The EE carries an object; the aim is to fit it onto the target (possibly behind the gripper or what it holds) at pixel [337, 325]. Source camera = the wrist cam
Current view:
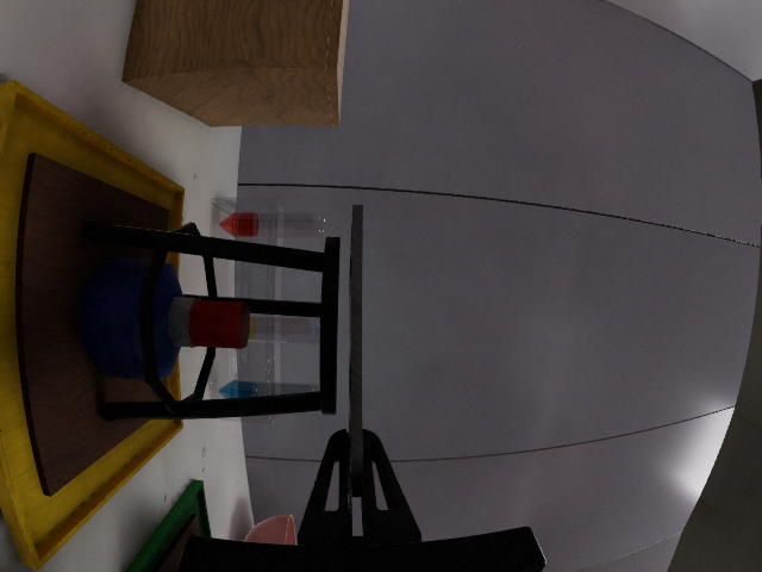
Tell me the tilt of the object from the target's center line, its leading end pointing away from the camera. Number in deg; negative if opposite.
1.2

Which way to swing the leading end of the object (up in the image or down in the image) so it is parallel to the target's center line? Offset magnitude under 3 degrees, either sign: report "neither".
neither

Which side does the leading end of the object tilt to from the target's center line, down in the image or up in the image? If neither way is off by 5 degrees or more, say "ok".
ok

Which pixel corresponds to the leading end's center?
[349, 353]

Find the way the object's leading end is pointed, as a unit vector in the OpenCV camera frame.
[-1.00, -0.01, -0.09]

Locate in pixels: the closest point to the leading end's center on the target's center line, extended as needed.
[351, 325]
